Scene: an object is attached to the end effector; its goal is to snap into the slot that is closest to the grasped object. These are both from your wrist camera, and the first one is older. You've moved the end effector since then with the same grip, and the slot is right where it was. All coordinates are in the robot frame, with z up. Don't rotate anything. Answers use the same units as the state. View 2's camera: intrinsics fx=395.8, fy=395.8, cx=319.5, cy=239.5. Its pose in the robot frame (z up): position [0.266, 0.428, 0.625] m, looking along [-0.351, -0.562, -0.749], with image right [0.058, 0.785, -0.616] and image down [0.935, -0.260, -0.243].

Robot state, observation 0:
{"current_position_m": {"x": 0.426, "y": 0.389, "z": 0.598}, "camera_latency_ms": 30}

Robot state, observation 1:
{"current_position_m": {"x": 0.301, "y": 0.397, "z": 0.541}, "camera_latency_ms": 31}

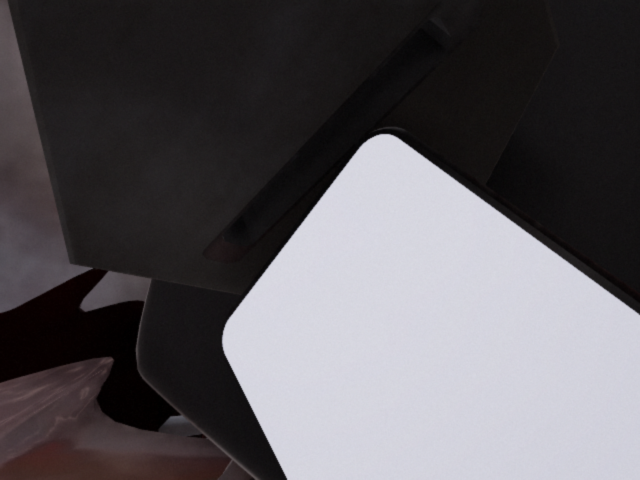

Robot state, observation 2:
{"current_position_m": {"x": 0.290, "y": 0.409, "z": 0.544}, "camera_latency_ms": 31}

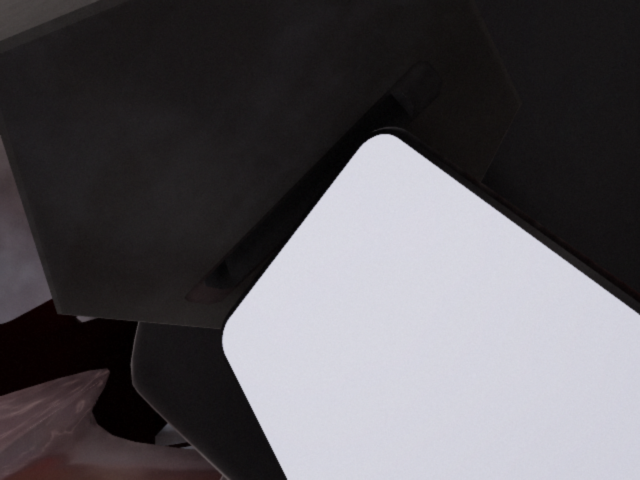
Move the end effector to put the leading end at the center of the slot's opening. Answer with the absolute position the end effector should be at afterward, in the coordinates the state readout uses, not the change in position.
{"x": 0.281, "y": 0.410, "z": 0.542}
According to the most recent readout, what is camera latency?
31 ms
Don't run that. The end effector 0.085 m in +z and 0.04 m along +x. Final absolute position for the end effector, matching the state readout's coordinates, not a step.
{"x": 0.330, "y": 0.409, "z": 0.629}
